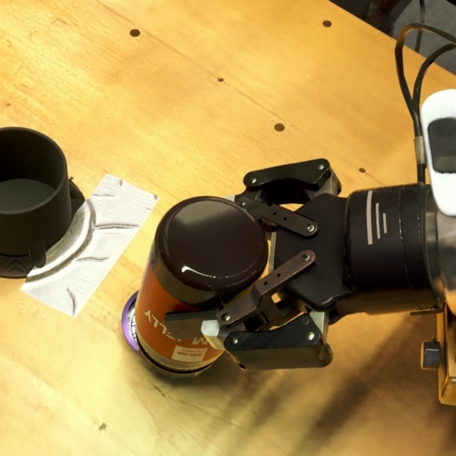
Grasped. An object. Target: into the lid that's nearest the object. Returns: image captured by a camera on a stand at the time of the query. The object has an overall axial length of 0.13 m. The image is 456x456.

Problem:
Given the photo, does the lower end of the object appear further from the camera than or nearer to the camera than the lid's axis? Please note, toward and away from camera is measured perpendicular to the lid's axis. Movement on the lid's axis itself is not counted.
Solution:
nearer
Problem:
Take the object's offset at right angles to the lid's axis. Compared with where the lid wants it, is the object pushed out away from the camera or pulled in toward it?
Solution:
Pulled in
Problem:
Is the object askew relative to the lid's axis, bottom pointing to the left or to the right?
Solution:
left
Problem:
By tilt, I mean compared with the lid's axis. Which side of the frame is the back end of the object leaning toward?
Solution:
Right
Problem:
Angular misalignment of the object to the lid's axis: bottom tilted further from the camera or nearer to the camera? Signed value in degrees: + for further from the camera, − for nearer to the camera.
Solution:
-2
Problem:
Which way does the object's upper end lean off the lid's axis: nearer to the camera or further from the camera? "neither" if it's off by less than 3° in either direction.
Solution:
neither
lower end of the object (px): (177, 340)
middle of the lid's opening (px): (167, 320)
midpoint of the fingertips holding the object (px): (166, 276)
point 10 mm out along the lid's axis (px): (168, 313)
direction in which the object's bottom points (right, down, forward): [-0.22, 0.57, 0.80]
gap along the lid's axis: 6.0 mm
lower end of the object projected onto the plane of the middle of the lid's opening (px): (176, 344)
